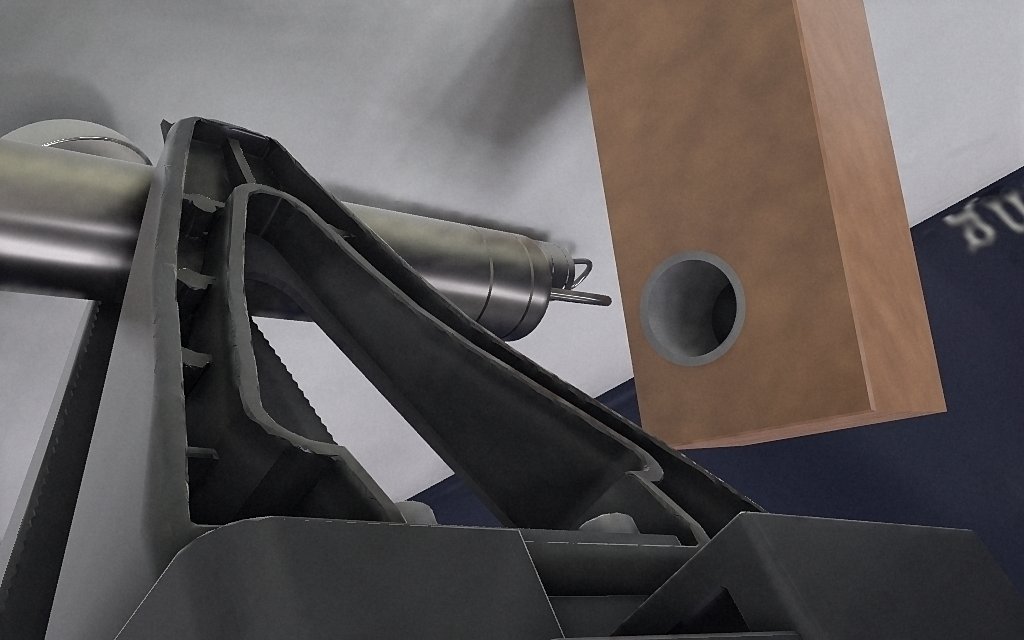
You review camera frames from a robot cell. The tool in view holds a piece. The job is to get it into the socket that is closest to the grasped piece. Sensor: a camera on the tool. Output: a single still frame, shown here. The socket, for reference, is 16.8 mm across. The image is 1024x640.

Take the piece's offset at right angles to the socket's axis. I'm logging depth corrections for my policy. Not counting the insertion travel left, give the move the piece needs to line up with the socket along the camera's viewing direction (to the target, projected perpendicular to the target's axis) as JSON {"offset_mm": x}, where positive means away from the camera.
{"offset_mm": -1}
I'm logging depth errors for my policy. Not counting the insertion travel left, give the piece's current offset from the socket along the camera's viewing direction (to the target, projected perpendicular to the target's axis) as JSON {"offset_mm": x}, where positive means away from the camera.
{"offset_mm": 1}
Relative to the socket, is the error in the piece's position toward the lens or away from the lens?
Away from the lens
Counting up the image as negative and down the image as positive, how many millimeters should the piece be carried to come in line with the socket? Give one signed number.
-1 mm
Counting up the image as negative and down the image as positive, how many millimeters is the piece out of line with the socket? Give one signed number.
+1 mm
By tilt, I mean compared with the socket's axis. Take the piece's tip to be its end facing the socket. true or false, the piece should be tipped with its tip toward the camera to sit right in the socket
false
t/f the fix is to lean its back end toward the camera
true
